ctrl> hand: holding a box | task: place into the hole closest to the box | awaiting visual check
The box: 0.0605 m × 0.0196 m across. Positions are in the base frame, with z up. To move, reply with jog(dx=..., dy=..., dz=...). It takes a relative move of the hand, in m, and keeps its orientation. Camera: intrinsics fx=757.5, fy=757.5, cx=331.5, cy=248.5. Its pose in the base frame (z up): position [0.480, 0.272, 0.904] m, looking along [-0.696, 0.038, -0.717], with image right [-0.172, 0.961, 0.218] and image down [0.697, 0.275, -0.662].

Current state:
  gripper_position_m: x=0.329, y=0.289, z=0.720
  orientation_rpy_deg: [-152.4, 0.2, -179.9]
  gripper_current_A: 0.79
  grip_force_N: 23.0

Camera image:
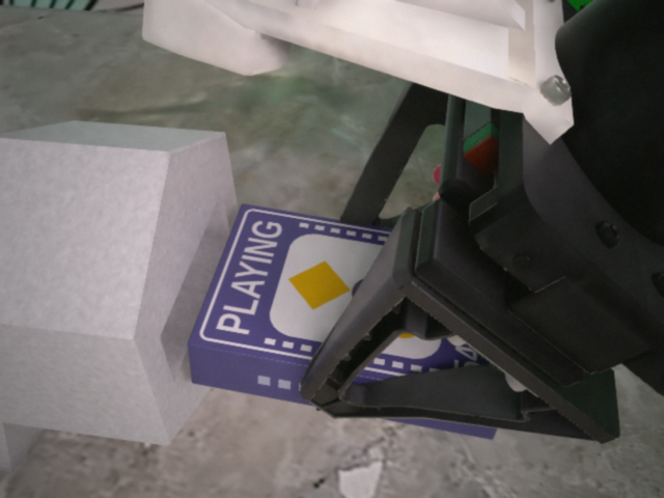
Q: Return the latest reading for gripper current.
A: 0.79 A
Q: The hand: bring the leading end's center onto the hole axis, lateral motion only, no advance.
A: jog(dx=0.001, dy=-0.001, dz=0.004)
